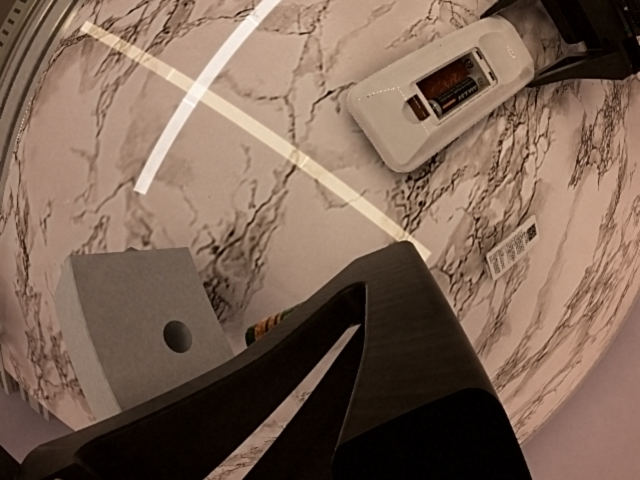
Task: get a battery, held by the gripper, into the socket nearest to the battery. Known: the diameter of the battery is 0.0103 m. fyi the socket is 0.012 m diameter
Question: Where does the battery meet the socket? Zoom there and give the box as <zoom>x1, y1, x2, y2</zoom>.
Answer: <zoom>140, 280, 310, 450</zoom>
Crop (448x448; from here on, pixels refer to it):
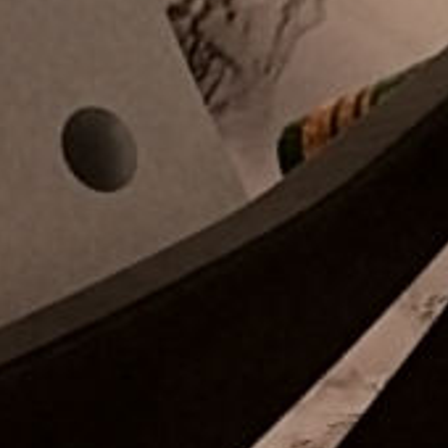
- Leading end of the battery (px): (305, 164)
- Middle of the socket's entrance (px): (100, 149)
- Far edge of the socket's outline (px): (132, 136)
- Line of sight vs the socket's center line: 33°
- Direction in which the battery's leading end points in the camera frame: [-0.79, 0.46, 0.40]
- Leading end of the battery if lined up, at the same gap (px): (240, 73)
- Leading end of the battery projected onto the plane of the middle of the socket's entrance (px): (153, 222)
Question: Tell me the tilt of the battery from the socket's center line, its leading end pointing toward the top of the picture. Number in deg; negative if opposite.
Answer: +1
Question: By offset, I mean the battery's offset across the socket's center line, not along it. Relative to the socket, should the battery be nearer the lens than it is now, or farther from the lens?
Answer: Nearer
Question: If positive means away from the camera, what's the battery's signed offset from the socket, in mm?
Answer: +3 mm
